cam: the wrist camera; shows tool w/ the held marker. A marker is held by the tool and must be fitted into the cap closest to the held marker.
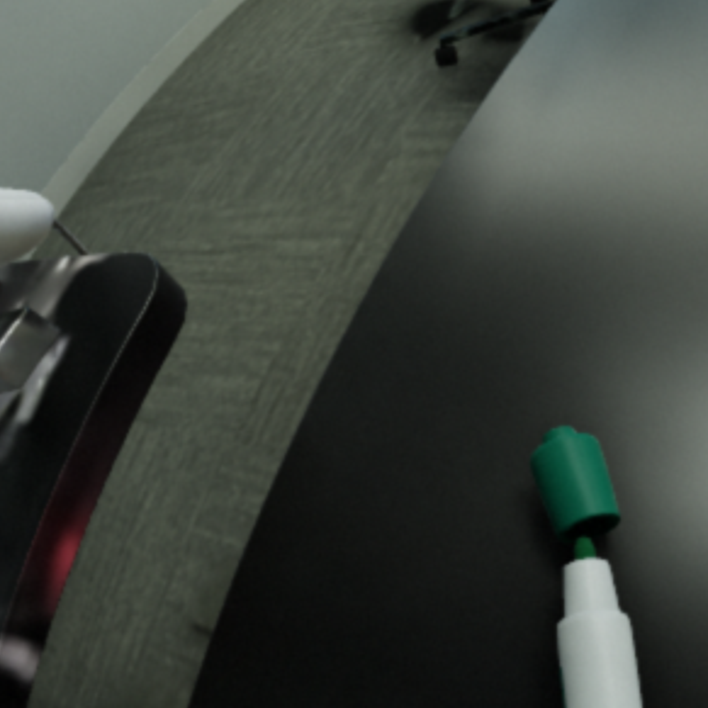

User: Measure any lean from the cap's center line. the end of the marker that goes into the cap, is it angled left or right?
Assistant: right
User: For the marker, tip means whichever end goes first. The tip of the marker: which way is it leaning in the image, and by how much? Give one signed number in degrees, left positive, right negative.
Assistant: -9°
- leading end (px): (583, 539)
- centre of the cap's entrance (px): (589, 529)
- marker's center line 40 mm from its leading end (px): (601, 700)
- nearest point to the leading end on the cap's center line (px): (592, 538)
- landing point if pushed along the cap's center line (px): (580, 529)
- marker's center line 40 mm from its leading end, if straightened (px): (629, 695)
